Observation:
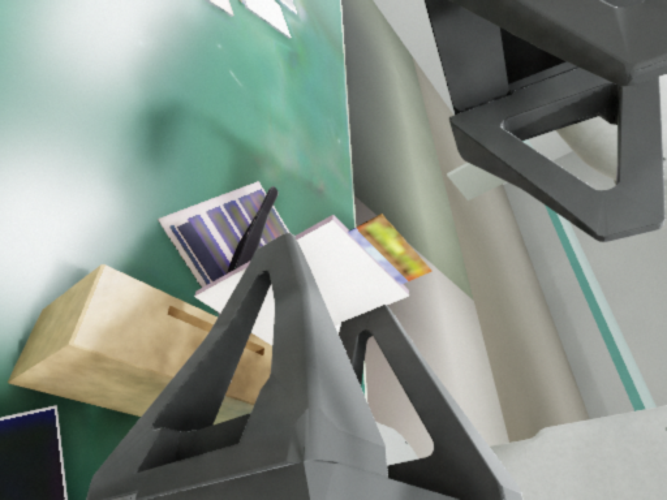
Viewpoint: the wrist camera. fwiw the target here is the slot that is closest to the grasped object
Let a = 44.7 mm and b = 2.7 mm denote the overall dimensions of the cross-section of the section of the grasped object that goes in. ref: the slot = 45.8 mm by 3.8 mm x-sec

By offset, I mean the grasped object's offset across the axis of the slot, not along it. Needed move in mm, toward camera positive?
6.7 mm
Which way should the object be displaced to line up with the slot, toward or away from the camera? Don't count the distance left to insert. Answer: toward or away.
toward
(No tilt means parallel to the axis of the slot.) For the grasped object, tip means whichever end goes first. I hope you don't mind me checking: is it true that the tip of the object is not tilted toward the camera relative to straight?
No
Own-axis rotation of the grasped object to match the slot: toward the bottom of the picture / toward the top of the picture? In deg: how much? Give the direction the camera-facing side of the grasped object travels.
Down, 6°
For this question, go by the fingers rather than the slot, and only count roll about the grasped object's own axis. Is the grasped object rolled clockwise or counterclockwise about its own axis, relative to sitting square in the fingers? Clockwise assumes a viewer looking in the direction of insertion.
Clockwise
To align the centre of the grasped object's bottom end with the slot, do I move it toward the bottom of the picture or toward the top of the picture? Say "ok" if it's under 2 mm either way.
ok
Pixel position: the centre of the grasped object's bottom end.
(239, 322)
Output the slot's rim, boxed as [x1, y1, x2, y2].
[167, 305, 264, 356]
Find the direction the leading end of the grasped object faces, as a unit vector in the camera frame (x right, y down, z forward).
[-0.80, 0.40, 0.45]
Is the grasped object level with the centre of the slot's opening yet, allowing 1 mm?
No
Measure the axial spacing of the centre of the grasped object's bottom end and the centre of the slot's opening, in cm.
0.48 cm
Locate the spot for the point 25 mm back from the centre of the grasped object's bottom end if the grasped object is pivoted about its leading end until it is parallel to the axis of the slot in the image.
(284, 301)
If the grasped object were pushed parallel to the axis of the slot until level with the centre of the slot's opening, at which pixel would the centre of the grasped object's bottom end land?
(231, 326)
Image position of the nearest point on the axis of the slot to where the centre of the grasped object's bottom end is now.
(228, 328)
